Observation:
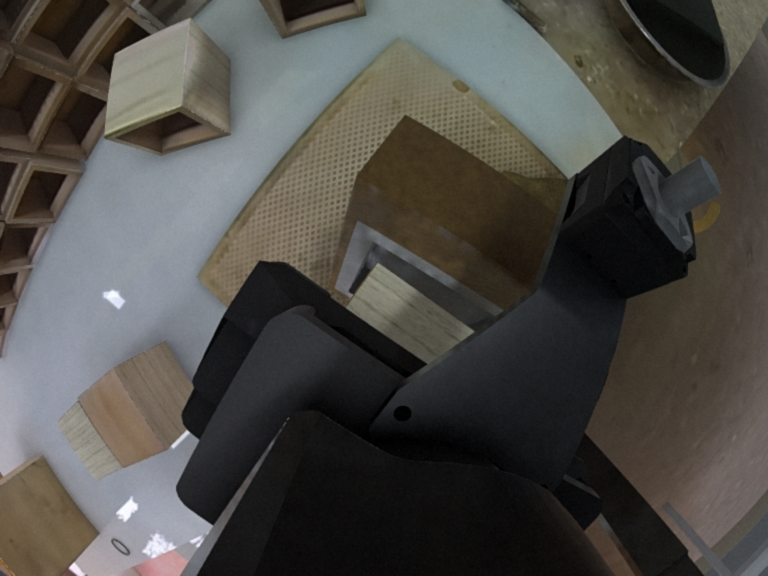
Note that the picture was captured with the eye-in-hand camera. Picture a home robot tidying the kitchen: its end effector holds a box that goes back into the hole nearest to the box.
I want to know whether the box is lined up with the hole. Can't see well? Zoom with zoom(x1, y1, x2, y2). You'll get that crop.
zoom(320, 110, 640, 430)
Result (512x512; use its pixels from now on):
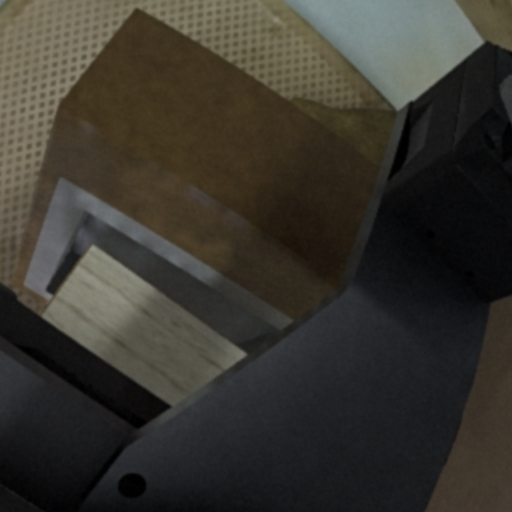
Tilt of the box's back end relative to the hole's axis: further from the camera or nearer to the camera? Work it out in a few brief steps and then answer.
If it were straight, the box would be seen about 73° from end-on
It's seen about 69° from end-on
Its back end leans 73 - 69 = 4° nearer to the camera, so its leading end points further from the camera
Answer: nearer
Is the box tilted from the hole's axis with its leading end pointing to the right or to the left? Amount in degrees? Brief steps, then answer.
Leading end at (158, 355)
10 mm back along its center line: (144, 378)
If it were straight, that would be at (145, 379)
The difference has a component of 1.7 px to the left
At about 2.84 px/mm, that's 1.7 / 2.84 = 0.6 mm
Its back end leans asin(0.6 / 10) = 3° that way, so its leading end points to the right
Answer: 3° right
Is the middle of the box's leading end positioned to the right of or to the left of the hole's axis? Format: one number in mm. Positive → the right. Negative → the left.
3.7
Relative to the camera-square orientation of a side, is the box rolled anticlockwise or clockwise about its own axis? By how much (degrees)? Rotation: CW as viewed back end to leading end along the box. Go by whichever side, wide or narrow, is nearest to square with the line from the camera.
12° clockwise
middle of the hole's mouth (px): (164, 320)
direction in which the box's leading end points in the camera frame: [0.51, -0.75, 0.42]
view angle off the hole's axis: 70°
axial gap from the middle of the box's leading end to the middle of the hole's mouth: 11.5 mm
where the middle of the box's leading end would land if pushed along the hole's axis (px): (171, 328)
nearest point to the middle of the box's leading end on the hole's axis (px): (150, 348)
